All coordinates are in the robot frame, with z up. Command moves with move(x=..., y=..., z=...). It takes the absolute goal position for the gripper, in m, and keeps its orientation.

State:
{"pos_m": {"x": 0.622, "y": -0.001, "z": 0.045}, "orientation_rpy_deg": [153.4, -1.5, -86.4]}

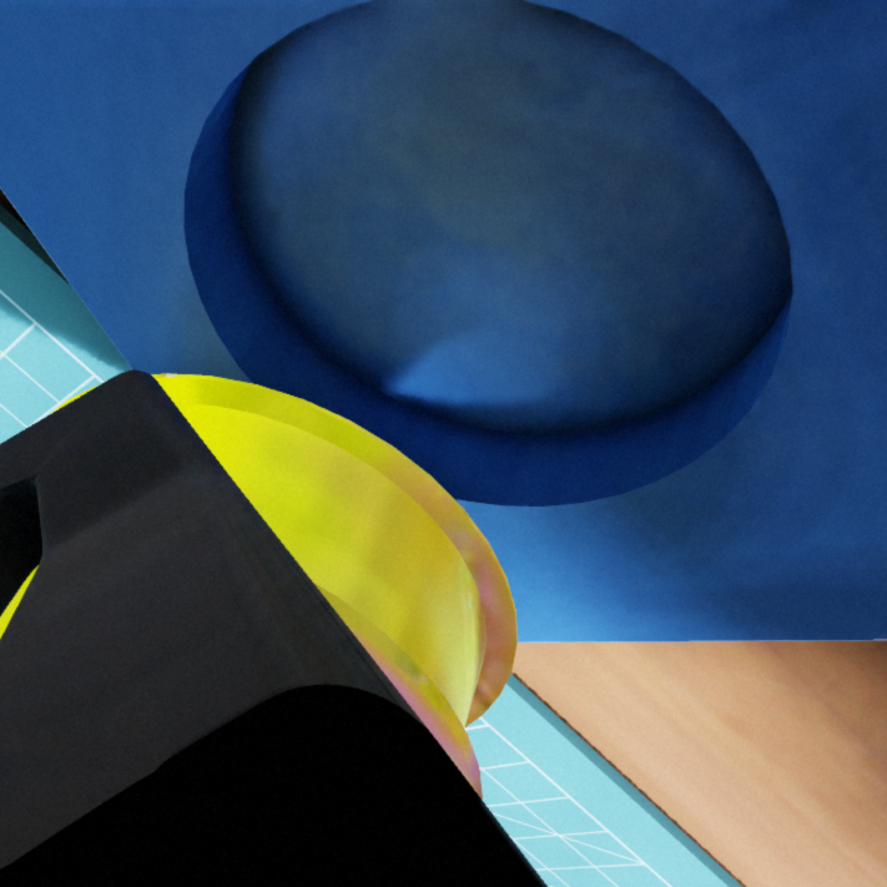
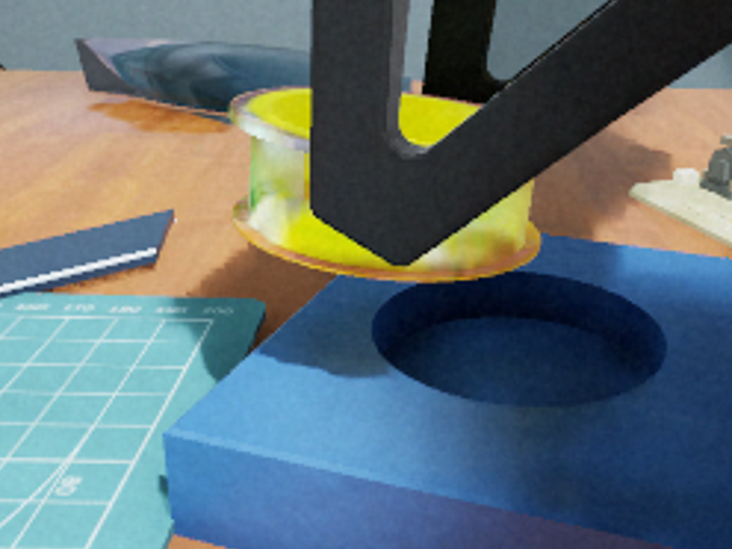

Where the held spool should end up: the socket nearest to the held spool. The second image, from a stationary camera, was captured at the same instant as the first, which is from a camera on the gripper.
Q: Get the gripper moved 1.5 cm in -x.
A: move(x=0.607, y=-0.001, z=0.045)
